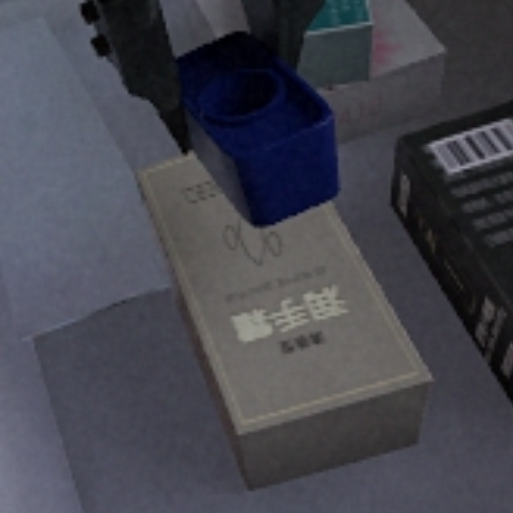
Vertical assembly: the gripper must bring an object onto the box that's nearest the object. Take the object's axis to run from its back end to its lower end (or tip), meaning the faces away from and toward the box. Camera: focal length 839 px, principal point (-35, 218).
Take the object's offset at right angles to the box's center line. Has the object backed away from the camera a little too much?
Yes

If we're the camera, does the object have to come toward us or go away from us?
toward us

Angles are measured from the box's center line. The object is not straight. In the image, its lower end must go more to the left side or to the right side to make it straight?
left

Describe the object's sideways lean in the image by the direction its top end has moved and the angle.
Left, 6°

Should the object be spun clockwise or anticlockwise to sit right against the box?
clockwise

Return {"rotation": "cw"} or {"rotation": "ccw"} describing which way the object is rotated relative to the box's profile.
{"rotation": "ccw"}

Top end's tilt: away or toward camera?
away

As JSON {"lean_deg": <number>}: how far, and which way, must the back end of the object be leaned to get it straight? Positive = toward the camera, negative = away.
{"lean_deg": 11}
